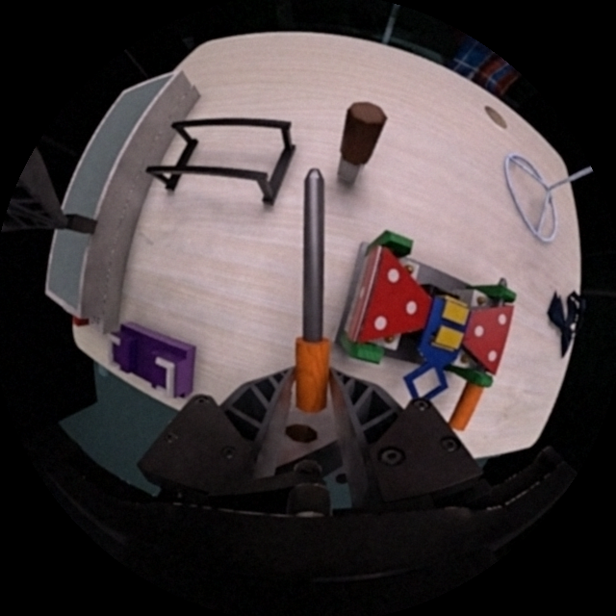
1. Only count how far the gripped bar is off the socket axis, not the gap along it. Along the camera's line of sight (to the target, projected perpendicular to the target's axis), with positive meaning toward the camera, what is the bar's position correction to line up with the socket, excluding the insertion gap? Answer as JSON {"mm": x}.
{"mm": 2.7}

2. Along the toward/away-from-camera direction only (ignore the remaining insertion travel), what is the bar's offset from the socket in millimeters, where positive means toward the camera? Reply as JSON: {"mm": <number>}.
{"mm": -2.7}

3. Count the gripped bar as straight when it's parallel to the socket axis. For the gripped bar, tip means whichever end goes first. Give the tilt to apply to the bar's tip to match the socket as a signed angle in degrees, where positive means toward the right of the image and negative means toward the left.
-10°

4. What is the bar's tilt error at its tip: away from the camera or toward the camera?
The tip is off by 7° away from the camera.

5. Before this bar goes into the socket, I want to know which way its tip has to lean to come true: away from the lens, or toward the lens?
Toward the lens

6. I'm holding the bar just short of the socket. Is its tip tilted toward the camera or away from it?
Away from the camera.

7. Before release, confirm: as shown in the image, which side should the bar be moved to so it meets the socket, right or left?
Left

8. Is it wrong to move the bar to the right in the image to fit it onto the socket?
Yes
